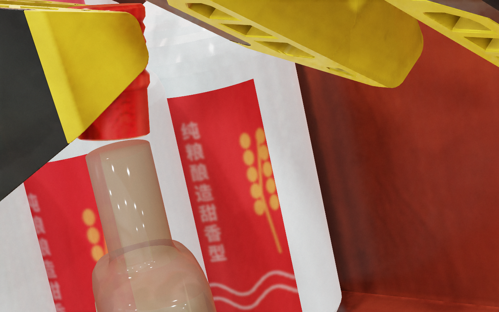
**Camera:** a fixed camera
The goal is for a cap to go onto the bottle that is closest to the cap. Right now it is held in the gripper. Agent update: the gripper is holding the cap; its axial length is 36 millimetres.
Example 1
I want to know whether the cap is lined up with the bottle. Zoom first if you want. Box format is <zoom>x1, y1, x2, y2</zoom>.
<zoom>0, 0, 280, 280</zoom>
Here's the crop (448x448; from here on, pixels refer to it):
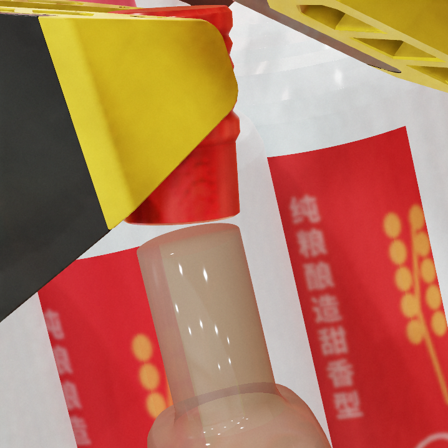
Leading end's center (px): [180, 218]
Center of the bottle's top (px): [188, 240]
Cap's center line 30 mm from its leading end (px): [169, 46]
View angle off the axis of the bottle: 75 degrees
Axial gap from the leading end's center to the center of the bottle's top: 3.6 mm
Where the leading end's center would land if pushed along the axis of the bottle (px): [185, 237]

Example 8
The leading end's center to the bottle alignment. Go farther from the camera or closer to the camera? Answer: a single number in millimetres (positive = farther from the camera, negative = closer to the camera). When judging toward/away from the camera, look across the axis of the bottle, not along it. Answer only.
-2.2

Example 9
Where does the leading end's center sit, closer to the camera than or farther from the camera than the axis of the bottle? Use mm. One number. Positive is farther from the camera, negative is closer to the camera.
2.2

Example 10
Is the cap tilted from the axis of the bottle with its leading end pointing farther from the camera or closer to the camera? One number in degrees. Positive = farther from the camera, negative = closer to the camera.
-8

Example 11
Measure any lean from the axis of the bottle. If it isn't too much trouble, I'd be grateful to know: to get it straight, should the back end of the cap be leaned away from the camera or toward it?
Toward
